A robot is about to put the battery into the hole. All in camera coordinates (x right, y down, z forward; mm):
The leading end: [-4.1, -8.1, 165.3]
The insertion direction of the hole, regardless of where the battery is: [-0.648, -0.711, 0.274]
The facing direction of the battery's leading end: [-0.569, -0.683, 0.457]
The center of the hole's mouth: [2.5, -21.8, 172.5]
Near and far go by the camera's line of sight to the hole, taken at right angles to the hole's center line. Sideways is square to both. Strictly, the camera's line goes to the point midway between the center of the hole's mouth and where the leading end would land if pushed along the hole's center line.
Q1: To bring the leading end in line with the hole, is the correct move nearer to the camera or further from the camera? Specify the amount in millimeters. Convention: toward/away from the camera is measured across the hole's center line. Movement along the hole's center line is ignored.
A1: 6.2 mm further
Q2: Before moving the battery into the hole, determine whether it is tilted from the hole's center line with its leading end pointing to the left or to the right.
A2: right
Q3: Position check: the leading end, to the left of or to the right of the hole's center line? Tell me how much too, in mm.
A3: 13.8 mm left
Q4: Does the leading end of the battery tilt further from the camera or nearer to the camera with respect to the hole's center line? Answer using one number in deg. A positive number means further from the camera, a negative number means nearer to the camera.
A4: 11.5
